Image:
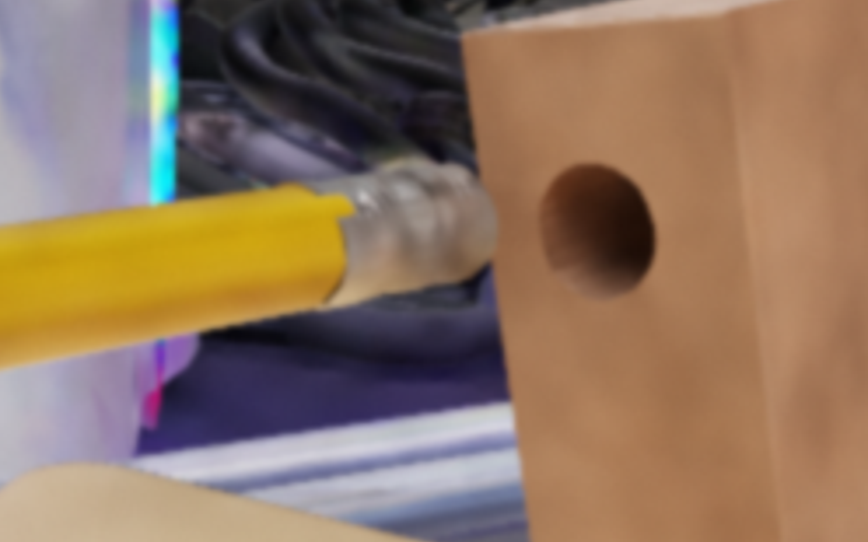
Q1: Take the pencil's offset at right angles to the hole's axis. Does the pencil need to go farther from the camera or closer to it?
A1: Closer to the camera, by 4.0 mm.

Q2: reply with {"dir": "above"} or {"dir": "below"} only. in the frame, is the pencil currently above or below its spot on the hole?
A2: {"dir": "above"}

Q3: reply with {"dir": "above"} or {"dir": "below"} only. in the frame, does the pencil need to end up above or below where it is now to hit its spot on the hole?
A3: {"dir": "below"}

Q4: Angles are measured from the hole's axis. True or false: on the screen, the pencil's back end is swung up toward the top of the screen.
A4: True
